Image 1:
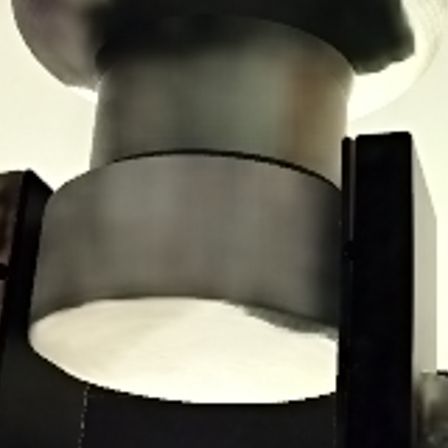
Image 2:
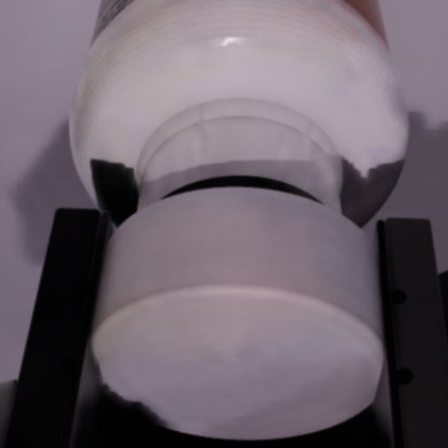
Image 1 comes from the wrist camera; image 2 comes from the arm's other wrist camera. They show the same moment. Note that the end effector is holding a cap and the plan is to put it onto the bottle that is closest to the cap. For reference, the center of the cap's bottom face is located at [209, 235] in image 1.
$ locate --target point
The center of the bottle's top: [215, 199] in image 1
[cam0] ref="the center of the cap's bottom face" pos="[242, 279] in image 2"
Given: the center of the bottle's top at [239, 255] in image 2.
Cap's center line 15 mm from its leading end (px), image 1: [200, 356]
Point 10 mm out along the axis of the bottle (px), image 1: [209, 280]
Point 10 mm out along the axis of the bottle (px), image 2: [239, 309]
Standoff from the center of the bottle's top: 5 mm
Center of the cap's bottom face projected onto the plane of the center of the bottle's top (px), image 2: [242, 255]
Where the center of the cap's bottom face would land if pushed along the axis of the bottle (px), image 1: [212, 199]
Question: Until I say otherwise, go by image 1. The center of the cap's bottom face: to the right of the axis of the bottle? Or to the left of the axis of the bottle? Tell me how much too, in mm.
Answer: 0 mm
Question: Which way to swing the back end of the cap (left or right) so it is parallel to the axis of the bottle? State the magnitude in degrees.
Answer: 0°
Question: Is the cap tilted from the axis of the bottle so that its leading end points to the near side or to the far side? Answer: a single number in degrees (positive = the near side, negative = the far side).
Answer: -6
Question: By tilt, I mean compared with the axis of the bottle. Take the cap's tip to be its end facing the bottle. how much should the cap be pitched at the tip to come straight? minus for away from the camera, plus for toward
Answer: +6°
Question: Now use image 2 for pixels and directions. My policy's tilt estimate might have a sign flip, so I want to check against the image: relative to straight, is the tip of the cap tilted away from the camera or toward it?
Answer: The tip is tilted toward the camera.
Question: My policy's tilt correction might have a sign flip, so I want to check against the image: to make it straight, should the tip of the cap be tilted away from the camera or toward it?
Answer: The tip should be tilted away from the camera.
